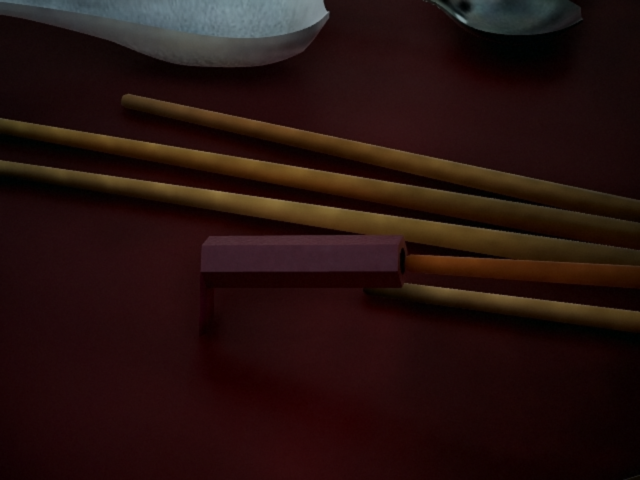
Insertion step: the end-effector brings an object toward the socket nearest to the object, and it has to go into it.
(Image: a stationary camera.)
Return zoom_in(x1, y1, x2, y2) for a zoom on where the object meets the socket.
zoom_in(380, 190, 520, 330)
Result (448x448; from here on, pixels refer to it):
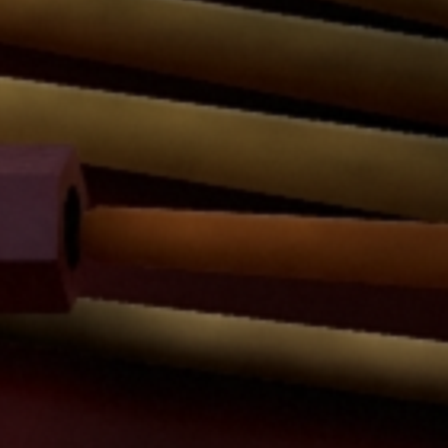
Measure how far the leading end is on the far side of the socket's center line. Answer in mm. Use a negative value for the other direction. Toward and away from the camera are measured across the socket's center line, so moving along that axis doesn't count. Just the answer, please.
+0.4
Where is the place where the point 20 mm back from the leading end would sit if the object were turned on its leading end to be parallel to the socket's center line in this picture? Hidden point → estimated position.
[353, 233]
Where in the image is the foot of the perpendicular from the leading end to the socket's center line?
[81, 228]
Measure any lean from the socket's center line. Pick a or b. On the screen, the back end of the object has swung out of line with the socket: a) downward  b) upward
a
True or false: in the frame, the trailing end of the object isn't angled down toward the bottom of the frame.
False
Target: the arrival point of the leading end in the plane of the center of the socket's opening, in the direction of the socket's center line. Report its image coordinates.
[73, 234]
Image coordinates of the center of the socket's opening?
[72, 228]
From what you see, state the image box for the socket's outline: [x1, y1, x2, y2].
[63, 184, 81, 271]
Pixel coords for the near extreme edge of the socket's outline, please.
[63, 228]
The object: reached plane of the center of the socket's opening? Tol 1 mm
Yes
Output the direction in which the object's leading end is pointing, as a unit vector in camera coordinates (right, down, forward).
[-0.96, -0.06, 0.27]
